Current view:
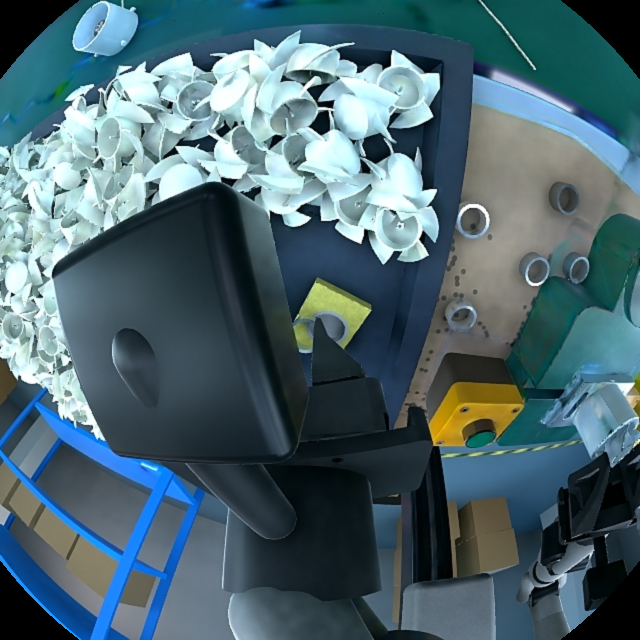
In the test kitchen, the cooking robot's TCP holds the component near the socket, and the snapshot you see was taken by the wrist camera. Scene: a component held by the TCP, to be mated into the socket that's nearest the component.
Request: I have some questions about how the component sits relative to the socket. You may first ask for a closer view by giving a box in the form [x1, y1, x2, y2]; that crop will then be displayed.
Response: [240, 270, 370, 400]
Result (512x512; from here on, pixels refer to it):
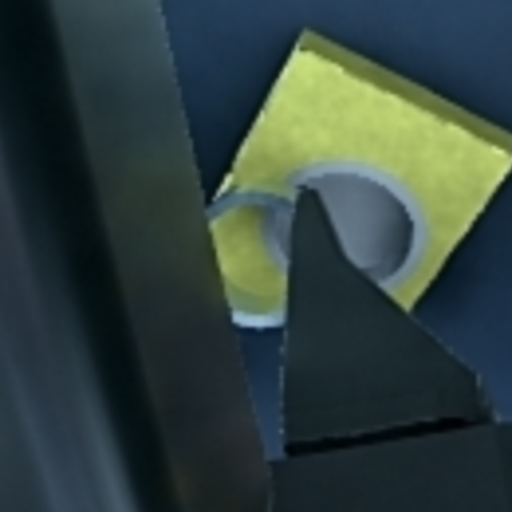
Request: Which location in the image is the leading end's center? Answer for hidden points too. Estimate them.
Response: (265, 243)
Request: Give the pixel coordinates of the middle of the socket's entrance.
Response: (343, 232)
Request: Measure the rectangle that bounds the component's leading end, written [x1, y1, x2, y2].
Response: [200, 178, 332, 307]
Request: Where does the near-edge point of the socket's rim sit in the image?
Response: (359, 175)
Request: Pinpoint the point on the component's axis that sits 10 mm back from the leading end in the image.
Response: (257, 258)
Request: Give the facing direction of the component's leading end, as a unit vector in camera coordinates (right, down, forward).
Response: [0.11, -0.20, 0.97]
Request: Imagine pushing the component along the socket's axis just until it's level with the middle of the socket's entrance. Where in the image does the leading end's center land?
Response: (273, 217)
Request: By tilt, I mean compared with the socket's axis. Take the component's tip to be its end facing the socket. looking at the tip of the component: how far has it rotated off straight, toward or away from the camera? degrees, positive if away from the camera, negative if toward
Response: +20.0°
